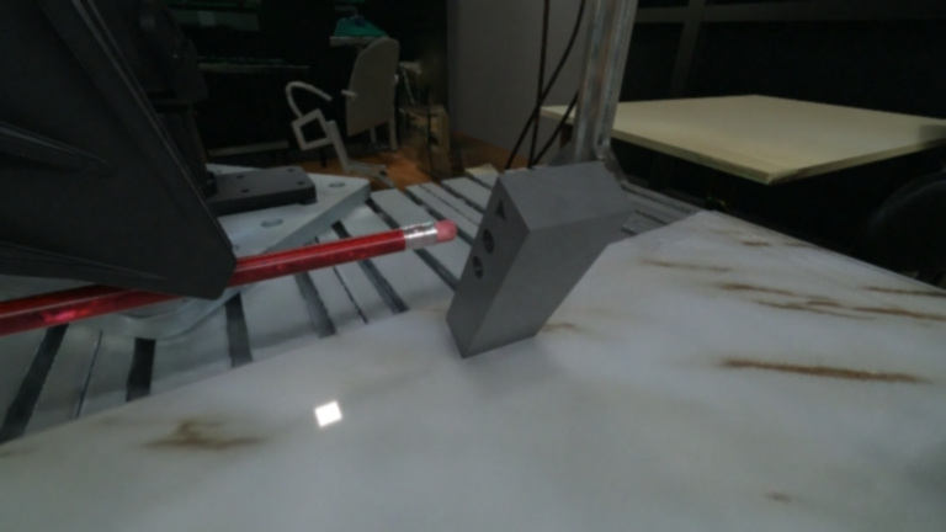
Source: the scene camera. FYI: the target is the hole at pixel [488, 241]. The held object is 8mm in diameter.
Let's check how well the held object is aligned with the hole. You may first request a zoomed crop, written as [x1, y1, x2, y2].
[350, 120, 530, 300]
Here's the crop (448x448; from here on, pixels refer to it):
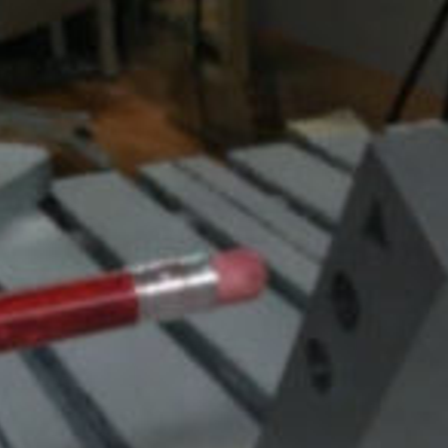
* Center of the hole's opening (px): (344, 302)
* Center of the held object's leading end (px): (256, 272)
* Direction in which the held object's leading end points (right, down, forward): [0.84, -0.21, 0.50]
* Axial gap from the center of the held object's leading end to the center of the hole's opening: 10.8 mm
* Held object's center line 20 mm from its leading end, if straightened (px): (117, 298)
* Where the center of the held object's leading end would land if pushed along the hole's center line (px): (324, 260)
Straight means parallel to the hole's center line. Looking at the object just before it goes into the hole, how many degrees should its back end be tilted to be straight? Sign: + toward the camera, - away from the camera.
-7°
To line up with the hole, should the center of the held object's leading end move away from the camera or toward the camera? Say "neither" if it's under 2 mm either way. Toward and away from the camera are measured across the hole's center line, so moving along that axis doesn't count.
Toward
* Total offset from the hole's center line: 7.4 mm
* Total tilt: 7°
